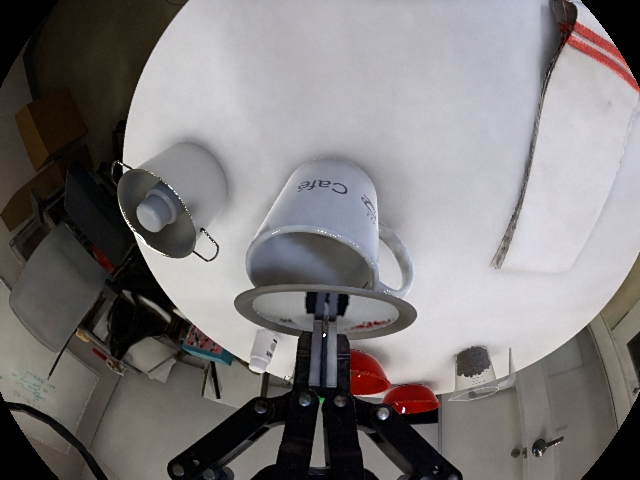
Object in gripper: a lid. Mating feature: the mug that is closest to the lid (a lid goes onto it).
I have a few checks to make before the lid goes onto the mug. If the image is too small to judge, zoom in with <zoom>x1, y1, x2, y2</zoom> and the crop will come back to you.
<zoom>150, 70, 480, 400</zoom>
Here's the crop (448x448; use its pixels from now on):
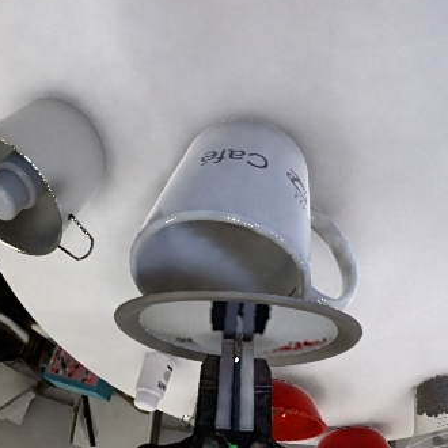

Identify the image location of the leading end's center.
[237, 334]

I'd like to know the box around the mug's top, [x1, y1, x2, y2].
[128, 214, 309, 338]

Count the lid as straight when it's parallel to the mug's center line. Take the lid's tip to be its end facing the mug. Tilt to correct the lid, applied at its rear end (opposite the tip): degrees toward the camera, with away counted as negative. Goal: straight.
14.8°

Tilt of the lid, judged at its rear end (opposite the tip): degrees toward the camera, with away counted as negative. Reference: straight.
-14.8°

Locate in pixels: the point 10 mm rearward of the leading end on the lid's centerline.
[235, 358]

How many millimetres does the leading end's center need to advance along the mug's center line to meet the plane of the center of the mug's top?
19 mm

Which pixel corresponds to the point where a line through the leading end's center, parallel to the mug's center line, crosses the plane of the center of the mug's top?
[244, 298]

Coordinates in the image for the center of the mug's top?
[215, 288]

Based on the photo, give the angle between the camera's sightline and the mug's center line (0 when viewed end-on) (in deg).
51.3°

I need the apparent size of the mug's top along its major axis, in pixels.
185 px

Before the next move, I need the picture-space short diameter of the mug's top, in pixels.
119 px

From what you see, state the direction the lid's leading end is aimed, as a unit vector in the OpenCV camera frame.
[0.08, -0.82, 0.56]

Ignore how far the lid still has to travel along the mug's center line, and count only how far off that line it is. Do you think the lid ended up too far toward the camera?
No

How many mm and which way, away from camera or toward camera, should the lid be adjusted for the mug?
2 mm toward the camera.
